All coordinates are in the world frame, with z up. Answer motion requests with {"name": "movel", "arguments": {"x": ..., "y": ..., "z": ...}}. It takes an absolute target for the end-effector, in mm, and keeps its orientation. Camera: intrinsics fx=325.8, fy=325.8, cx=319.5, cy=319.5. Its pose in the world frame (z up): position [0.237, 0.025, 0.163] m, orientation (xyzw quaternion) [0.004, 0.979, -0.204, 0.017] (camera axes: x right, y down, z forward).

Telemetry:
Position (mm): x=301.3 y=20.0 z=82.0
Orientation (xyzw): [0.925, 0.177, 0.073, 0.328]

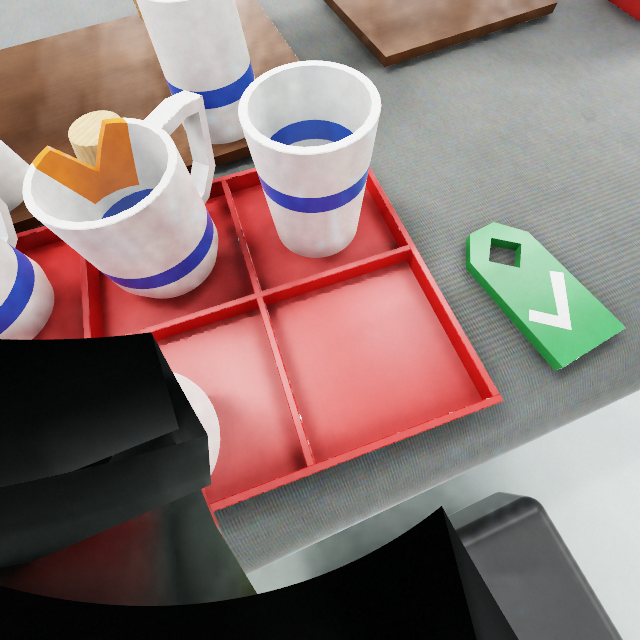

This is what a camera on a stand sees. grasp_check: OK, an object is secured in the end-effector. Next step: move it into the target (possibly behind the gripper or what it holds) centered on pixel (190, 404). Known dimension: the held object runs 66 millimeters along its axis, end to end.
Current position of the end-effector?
x=301.3 y=20.0 z=82.0
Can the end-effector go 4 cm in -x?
{"name": "movel", "arguments": {"x": 261.3, "y": 20.0, "z": 82.0}}
